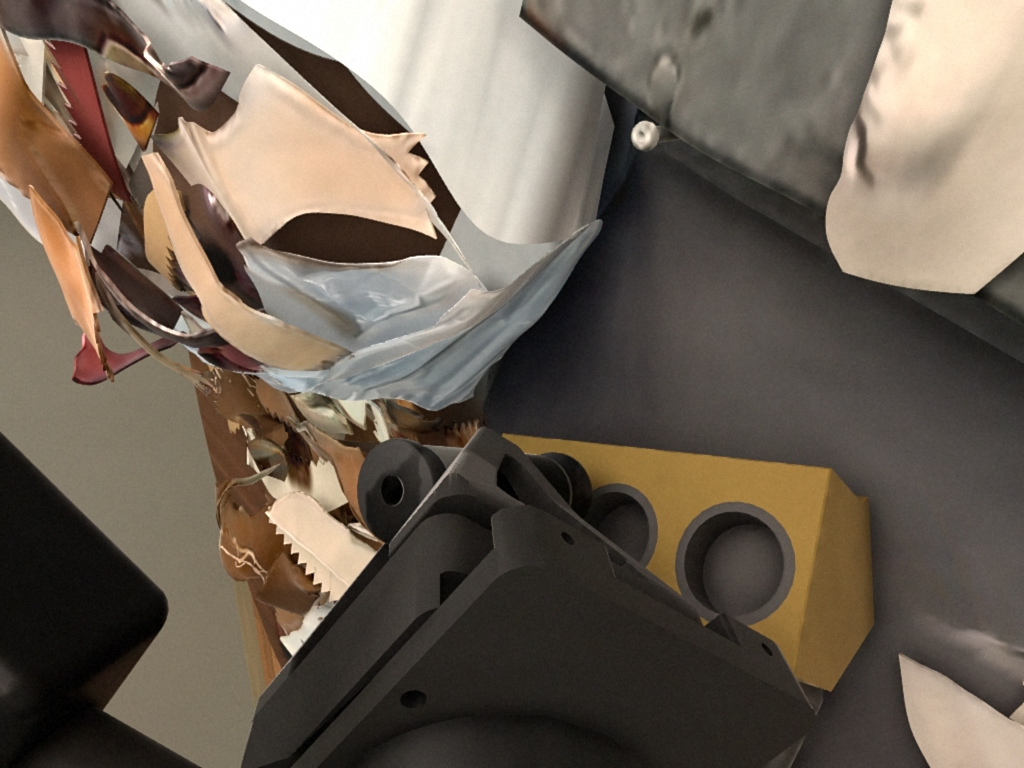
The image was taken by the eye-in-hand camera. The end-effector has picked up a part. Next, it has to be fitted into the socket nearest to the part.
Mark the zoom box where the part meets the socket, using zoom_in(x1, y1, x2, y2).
zoom_in(290, 260, 700, 670)
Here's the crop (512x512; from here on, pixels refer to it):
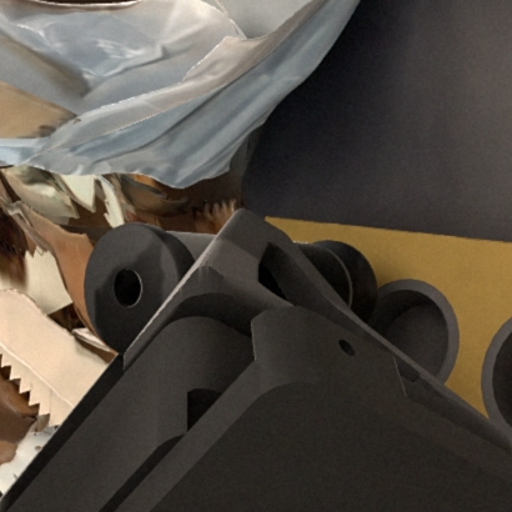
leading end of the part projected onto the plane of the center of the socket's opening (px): (367, 309)

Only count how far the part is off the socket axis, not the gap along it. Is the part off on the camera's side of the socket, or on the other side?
the other side

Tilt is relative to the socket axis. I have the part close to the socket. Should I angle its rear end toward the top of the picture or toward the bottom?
Top
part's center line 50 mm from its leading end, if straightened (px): (220, 226)
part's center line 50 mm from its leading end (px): (225, 290)

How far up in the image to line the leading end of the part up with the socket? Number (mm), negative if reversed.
-4
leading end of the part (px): (336, 292)
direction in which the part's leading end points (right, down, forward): [0.58, 0.14, 0.80]

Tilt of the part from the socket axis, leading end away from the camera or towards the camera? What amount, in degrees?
away, 12 deg

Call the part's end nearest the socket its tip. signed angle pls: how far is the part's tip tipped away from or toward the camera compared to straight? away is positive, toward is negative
+12°
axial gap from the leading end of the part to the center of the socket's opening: 16 mm
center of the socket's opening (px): (398, 343)
